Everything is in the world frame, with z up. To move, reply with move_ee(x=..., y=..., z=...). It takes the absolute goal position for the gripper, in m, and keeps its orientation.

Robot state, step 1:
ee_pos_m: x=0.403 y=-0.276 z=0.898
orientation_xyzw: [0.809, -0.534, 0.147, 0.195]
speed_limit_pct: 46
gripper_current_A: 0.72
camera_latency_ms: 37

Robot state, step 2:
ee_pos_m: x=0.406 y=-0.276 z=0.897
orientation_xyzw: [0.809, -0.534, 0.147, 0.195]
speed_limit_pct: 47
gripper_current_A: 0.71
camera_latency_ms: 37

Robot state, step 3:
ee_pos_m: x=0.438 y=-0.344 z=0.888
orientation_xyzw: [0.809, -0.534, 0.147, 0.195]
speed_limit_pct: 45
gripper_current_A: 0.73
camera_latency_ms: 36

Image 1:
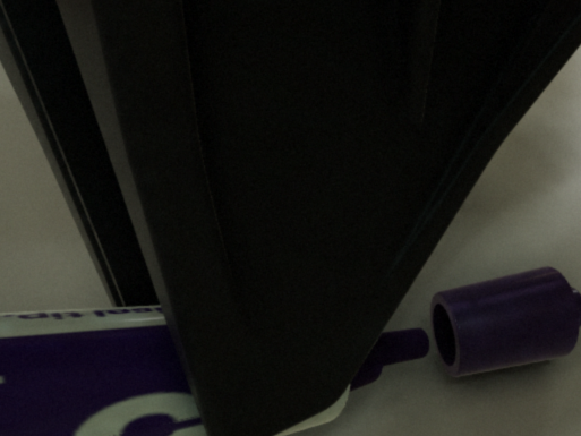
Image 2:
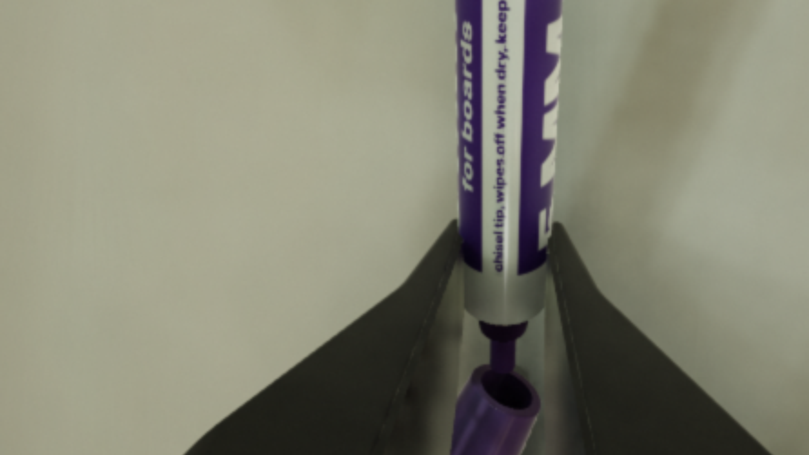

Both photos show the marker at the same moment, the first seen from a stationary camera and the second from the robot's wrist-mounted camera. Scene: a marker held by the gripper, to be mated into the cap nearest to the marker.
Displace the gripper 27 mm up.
move_ee(x=0.438, y=-0.344, z=0.915)
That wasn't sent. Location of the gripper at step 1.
x=0.403 y=-0.276 z=0.898
